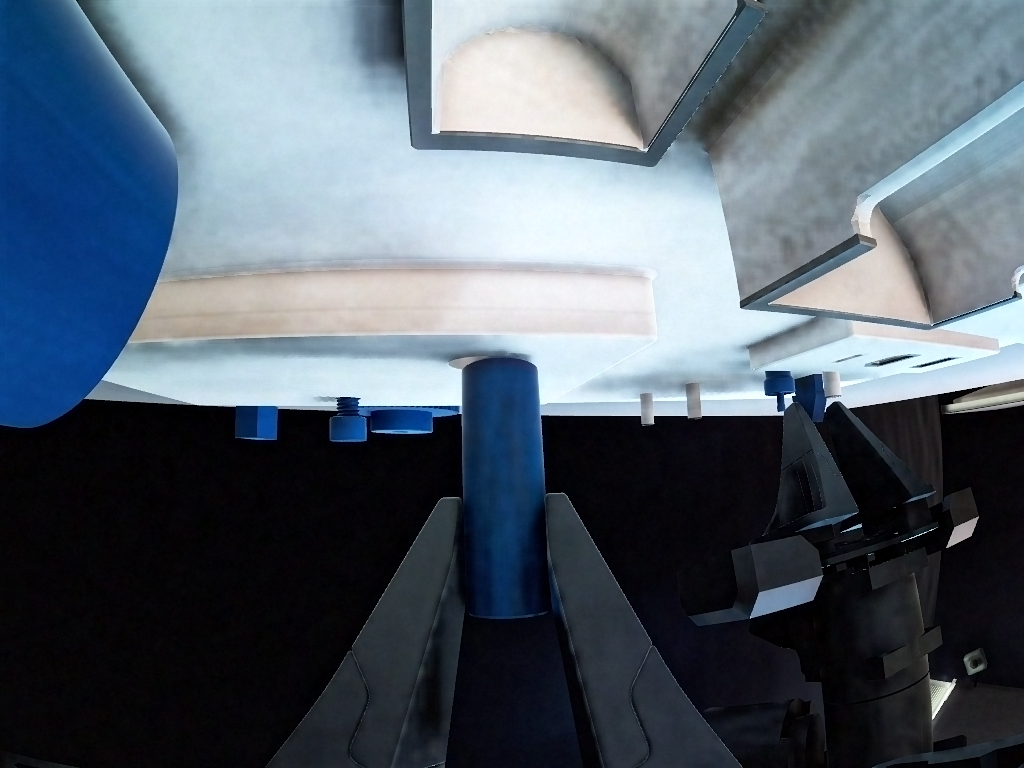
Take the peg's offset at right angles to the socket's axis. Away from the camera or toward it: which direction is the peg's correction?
Away from the camera.
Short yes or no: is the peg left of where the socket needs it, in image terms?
No
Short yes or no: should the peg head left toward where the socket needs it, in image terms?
Yes
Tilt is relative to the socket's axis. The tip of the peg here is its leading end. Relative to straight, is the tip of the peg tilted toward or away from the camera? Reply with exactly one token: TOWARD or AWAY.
AWAY
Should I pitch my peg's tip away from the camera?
No.
